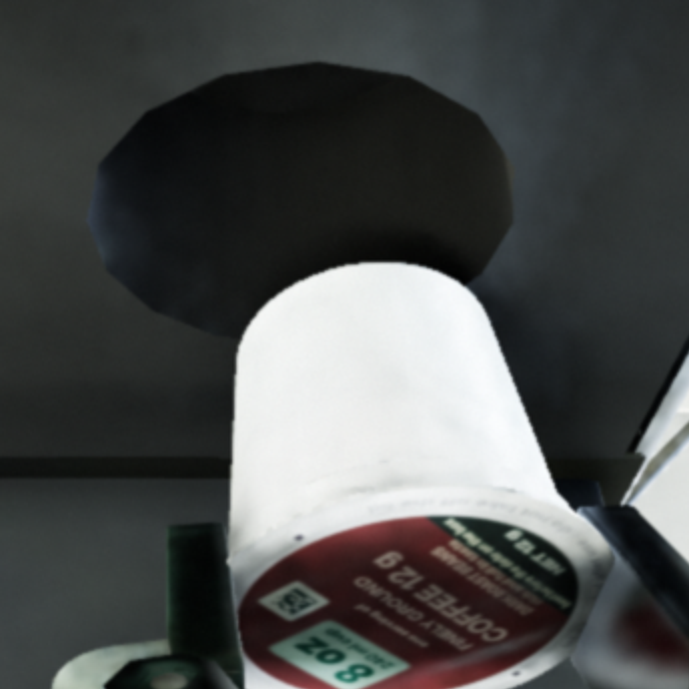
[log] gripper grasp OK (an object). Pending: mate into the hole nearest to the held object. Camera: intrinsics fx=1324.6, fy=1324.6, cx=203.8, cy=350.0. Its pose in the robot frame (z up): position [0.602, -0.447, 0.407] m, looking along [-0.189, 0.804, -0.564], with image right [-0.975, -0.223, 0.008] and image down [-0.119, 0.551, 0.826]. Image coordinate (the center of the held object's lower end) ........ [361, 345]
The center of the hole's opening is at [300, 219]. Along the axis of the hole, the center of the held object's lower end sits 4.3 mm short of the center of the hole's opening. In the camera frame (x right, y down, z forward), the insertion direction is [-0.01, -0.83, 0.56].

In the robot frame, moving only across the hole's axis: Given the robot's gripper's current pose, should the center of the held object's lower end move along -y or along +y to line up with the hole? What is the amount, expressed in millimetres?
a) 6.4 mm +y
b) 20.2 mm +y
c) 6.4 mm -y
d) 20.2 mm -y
d
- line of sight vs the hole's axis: 50°
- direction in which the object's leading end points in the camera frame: [-0.04, -0.73, 0.68]
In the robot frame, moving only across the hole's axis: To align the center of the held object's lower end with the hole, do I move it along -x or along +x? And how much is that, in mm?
14.8 mm +x
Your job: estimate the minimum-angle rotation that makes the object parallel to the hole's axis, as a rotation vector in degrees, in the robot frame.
[-9, 0, 0]
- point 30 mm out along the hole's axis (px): [312, 413]
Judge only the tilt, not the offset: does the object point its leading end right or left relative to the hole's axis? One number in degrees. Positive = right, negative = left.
-3
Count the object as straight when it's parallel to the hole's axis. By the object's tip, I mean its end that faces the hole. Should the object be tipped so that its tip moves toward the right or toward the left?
Its tip should move toward the right.
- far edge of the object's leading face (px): [366, 423]
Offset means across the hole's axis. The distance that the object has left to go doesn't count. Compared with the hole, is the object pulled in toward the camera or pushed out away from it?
Pushed out
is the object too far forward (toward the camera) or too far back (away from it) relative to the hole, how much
too far back, 24.1 mm
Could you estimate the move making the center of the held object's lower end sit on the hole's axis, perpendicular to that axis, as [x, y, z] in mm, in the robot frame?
[14.8, -20.2, 0.0]
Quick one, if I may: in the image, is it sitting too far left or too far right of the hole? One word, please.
right
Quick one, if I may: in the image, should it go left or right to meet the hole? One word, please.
left
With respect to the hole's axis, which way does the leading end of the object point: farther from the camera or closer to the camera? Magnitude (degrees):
8° farther
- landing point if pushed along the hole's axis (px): [359, 320]
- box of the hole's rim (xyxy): [90, 63, 513, 340]
